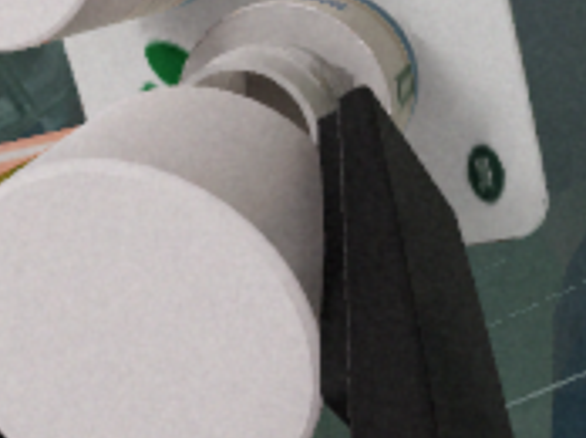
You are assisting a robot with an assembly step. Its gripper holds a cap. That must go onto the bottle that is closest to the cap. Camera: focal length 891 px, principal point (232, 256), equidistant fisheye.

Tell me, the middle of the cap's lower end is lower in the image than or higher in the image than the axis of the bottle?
Lower

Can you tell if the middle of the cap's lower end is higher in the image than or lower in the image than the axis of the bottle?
Lower

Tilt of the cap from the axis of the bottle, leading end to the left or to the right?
Left

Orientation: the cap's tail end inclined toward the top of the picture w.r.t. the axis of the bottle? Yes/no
No

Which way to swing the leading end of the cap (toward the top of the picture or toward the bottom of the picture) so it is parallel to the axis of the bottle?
Down

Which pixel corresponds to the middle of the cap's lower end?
(199, 246)

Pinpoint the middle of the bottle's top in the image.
(239, 143)

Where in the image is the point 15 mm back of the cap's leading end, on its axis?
(157, 303)

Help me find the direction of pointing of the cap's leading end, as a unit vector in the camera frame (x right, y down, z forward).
[0.27, -0.42, 0.87]

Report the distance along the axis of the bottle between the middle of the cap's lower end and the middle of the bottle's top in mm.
33.6 mm

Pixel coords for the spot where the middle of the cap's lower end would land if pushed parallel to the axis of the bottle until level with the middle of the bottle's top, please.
(277, 173)
